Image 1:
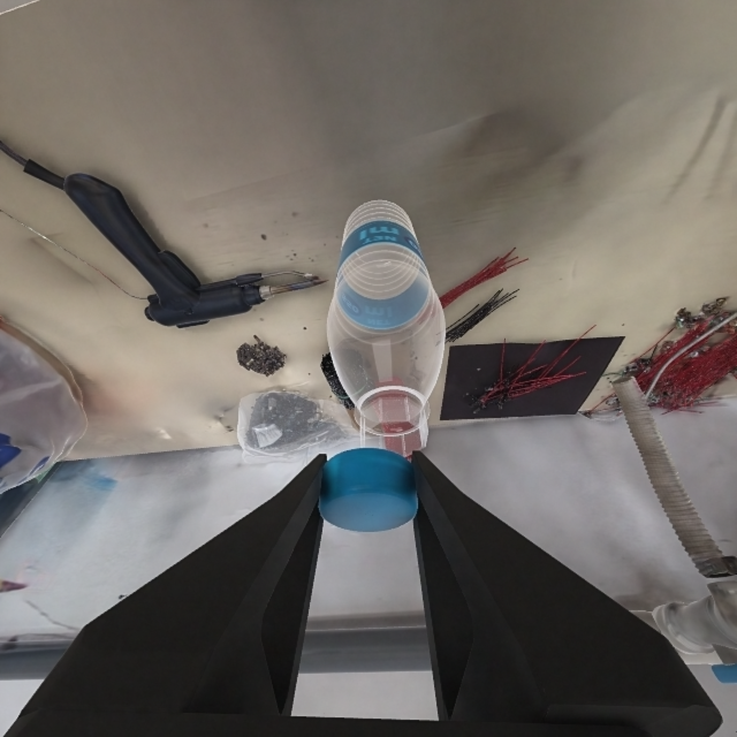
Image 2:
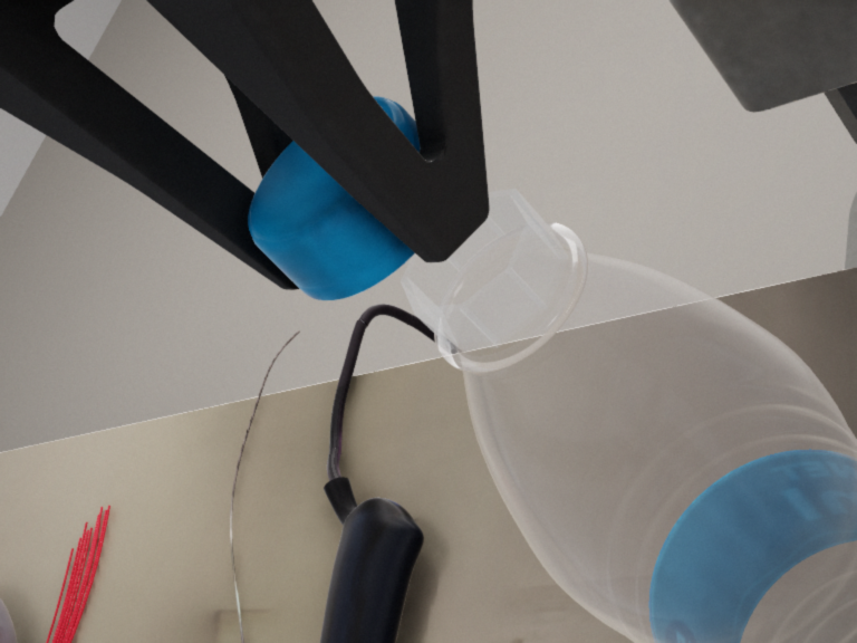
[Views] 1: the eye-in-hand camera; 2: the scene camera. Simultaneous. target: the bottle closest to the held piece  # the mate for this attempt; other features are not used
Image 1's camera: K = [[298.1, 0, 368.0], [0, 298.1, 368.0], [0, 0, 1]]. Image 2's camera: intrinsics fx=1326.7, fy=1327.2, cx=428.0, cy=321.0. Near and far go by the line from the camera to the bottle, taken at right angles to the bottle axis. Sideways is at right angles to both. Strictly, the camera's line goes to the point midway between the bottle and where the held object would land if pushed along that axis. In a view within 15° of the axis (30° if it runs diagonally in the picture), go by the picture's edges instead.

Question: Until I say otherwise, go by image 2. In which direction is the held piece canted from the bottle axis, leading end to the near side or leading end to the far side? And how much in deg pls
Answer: 1° to the near side
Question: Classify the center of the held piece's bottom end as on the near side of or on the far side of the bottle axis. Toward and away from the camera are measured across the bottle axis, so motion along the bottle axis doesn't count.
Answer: Far side
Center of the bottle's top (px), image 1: (393, 440)
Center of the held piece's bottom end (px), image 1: (368, 473)
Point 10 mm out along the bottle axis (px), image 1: (395, 464)
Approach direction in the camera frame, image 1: [0.00, -0.68, 0.73]
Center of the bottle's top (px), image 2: (465, 251)
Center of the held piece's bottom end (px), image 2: (374, 223)
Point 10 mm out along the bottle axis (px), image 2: (429, 213)
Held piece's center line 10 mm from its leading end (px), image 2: (336, 184)
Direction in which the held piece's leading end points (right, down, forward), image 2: [0.58, 0.59, 0.55]
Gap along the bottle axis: 12.1 mm
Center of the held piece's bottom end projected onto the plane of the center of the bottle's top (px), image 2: (418, 266)
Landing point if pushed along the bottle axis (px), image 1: (368, 444)
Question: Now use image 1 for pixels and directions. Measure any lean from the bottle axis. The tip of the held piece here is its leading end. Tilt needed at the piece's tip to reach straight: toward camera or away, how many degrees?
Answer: Toward, 2°
